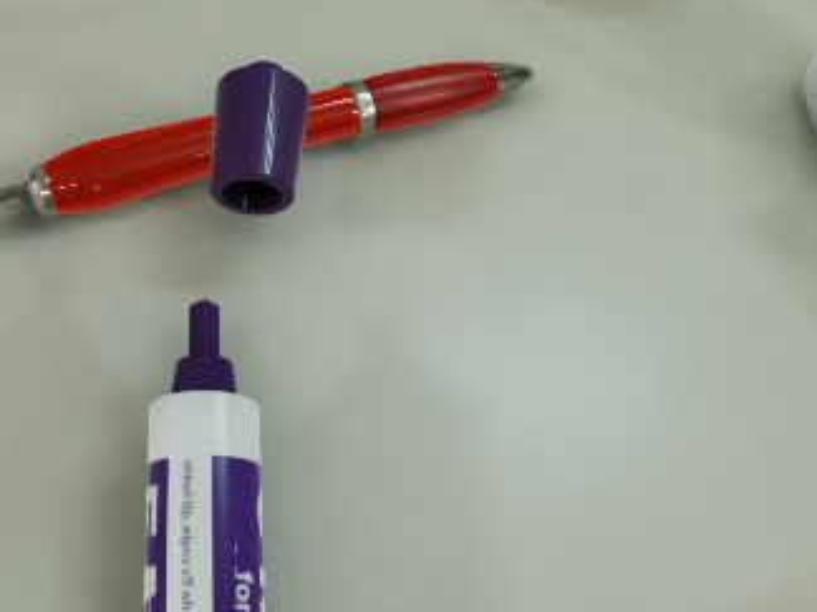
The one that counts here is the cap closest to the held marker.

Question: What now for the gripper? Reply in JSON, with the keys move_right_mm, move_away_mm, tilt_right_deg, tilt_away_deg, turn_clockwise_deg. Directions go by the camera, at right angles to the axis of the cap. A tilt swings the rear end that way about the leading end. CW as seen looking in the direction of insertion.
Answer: {"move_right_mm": 6.0, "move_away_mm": 3.1, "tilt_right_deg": -7, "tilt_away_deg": 6, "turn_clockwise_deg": 0}
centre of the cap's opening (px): (251, 196)
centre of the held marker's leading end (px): (204, 297)
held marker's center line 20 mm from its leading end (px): (204, 413)
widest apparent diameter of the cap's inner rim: 62 px
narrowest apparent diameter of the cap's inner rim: 30 px
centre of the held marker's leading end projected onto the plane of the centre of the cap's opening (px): (219, 183)
